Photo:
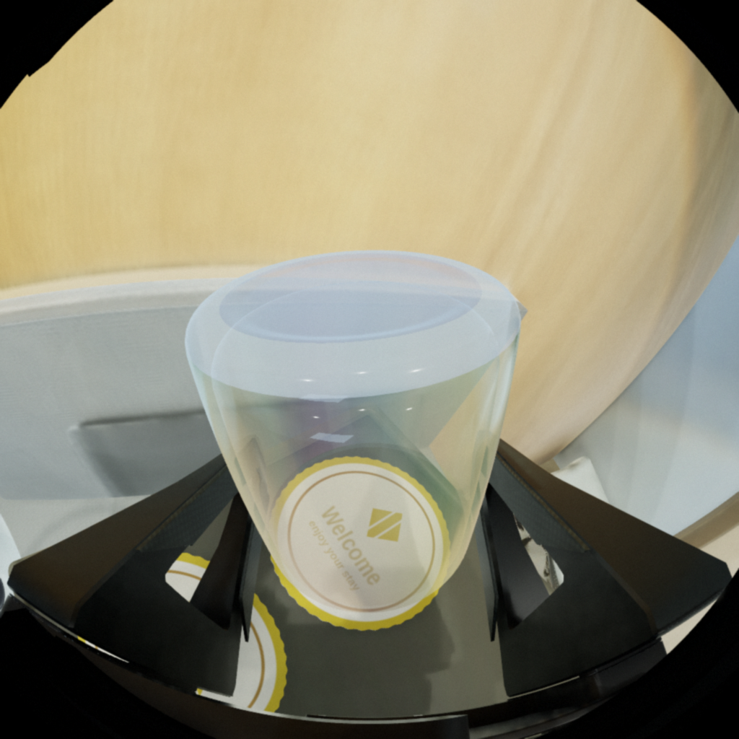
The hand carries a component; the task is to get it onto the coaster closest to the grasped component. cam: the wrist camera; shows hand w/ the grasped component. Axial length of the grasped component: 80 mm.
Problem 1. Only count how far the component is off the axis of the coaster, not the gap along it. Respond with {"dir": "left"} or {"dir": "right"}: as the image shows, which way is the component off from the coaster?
{"dir": "left"}

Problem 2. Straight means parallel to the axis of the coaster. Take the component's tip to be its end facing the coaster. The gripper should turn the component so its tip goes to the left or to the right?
So the tip goes to the left.

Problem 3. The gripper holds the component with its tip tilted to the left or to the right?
The tip is tilted to the right.

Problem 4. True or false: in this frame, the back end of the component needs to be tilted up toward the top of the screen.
False
